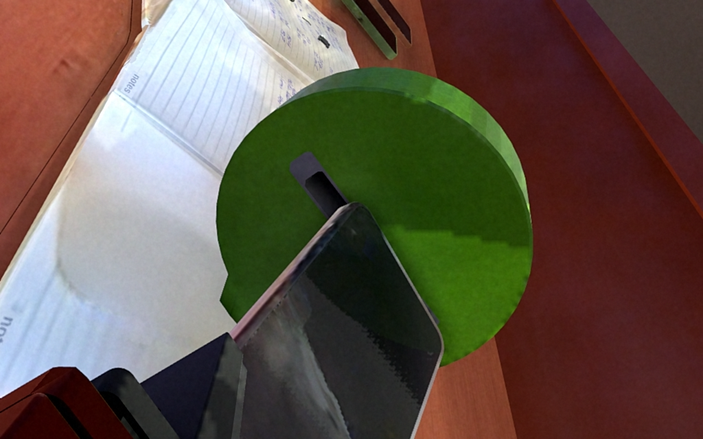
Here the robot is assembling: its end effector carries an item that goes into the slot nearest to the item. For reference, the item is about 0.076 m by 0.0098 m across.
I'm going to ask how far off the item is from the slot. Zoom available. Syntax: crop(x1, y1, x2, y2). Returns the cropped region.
crop(250, 69, 620, 439)
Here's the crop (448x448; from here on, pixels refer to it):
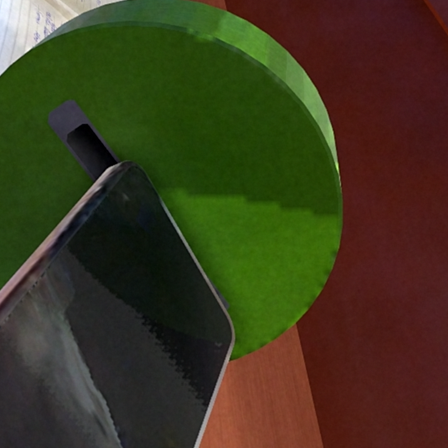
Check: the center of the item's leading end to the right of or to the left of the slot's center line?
Right
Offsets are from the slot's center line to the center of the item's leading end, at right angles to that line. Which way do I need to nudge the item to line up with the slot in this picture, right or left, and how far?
Left, 16.1 mm
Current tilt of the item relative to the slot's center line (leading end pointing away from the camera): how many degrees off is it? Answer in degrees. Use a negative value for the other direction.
-3
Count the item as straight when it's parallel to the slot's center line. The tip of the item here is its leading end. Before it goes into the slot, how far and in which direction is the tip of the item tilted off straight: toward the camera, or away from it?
3° toward the camera
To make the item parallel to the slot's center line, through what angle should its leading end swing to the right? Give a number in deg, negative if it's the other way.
-7
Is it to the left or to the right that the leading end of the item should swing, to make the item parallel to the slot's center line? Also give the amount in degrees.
7° left
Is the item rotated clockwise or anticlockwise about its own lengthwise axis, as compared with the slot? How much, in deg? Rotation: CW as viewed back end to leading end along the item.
6° clockwise
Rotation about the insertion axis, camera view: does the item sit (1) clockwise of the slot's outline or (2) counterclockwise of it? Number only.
1
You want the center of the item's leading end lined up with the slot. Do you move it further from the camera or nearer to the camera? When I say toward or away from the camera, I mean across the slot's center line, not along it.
Nearer
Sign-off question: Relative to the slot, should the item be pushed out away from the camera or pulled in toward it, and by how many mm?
In toward the camera, 4.4 mm
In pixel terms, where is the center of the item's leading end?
[178, 248]
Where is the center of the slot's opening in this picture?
[140, 215]
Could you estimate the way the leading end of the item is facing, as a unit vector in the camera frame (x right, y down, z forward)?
[0.34, -0.42, 0.84]
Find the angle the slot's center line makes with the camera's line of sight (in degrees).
30
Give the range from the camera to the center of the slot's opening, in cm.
25.5 cm
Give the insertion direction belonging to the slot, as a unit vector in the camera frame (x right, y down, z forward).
[0.21, -0.42, 0.88]
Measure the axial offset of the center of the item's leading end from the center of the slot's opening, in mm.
5.1
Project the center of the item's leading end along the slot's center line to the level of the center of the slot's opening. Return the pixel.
[180, 241]
